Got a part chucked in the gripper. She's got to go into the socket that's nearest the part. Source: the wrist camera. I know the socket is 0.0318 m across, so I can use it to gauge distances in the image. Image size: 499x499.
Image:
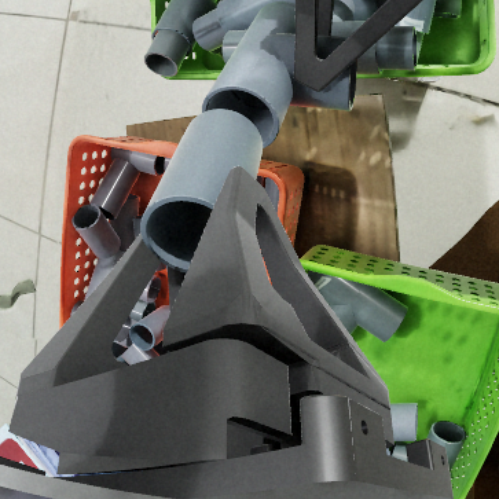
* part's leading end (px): [223, 144]
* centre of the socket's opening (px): [239, 119]
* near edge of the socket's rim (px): [252, 94]
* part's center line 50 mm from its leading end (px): [194, 224]
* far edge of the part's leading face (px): [209, 173]
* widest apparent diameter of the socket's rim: 71 px
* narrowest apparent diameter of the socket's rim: 53 px
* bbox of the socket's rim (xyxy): [206, 90, 274, 147]
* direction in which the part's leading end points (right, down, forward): [0.21, -0.54, 0.82]
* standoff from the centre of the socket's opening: 37.3 mm
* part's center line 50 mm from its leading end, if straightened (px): [173, 242]
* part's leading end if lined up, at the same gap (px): [212, 173]
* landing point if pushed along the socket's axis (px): [250, 91]
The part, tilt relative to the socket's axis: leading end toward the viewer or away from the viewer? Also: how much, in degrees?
away, 14 degrees
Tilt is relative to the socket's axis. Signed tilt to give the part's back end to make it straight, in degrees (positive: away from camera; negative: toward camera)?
+14°
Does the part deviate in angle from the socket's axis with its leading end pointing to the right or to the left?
left
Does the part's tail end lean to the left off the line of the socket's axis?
no
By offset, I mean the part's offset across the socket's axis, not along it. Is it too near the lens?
Yes
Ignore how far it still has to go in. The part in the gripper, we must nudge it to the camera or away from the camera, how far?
Away from the camera, 17.7 mm.
